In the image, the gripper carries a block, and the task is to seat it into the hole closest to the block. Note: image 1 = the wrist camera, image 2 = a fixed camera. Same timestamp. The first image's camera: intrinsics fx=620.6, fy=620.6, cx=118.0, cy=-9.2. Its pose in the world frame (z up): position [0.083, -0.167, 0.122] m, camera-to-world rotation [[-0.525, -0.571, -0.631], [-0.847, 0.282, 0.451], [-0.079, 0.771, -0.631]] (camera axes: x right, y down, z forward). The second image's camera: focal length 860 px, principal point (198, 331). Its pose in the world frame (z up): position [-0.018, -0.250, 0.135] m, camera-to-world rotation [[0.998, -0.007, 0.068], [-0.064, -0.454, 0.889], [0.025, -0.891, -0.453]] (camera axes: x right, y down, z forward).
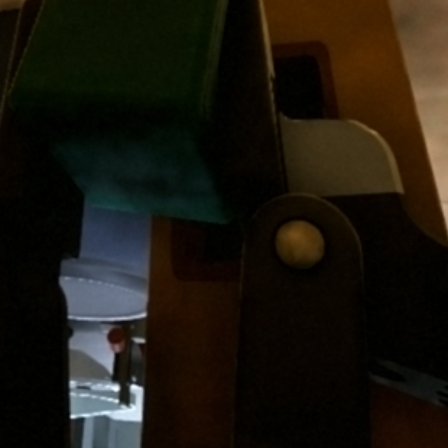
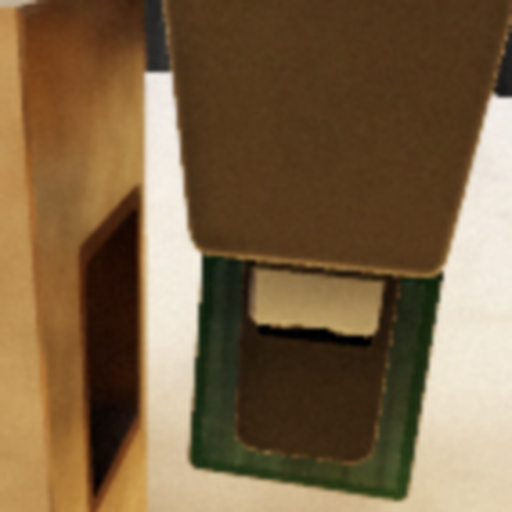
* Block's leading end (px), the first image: (177, 111)
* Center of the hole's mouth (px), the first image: (255, 149)
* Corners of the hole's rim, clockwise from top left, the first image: (185, 65), (317, 54), (347, 260), (183, 261)
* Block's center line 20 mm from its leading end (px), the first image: (152, 49)
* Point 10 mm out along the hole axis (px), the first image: (248, 124)
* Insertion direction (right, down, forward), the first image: [0.28, 0.62, 0.73]
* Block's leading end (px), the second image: (208, 336)
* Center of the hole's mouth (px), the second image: (115, 350)
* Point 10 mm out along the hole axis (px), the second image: (175, 358)
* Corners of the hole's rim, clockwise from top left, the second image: (136, 204), (138, 412), (92, 503), (83, 266)
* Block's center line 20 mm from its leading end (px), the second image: (325, 351)
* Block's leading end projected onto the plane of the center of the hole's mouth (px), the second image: (135, 328)
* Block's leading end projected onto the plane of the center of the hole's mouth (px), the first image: (191, 143)

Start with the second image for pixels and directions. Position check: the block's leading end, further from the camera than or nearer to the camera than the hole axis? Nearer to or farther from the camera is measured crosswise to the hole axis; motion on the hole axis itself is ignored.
Further

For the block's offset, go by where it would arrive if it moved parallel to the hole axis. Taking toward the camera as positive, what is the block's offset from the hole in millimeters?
-12 mm

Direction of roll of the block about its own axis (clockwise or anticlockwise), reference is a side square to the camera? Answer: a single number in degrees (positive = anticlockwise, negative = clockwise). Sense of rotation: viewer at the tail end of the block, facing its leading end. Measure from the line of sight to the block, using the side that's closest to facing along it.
19

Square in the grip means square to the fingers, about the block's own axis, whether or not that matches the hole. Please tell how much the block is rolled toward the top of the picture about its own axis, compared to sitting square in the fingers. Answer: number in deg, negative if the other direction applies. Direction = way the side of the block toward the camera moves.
11

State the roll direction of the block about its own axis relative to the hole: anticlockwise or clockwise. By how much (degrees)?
9° clockwise

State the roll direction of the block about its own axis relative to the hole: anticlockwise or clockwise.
Clockwise
